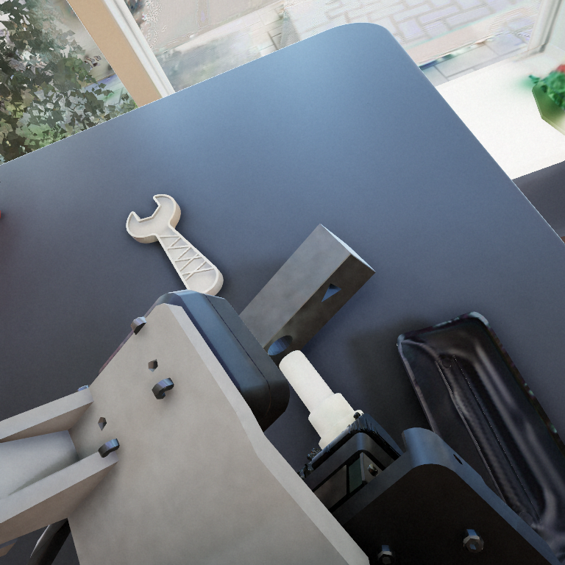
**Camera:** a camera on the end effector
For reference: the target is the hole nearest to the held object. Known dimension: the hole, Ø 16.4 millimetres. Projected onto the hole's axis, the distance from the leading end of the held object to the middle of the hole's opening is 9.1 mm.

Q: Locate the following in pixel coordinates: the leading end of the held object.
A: (289, 358)
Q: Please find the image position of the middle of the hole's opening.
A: (280, 345)
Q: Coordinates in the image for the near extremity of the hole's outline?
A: (276, 340)
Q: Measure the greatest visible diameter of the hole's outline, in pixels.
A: 29 px
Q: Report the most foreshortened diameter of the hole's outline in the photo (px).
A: 12 px
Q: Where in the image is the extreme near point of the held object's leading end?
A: (286, 354)
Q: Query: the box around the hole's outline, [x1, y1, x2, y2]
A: [267, 335, 292, 355]
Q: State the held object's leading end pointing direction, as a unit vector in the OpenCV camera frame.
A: [-0.55, -0.65, 0.53]
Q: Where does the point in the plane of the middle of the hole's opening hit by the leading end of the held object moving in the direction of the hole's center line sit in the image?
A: (281, 346)
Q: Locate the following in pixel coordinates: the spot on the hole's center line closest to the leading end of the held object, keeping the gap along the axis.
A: (288, 357)
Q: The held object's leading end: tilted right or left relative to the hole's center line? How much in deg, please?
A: Left, 1 degree
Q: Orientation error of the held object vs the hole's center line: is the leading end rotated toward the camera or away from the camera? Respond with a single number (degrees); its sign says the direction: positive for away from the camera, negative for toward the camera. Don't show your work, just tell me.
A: -1
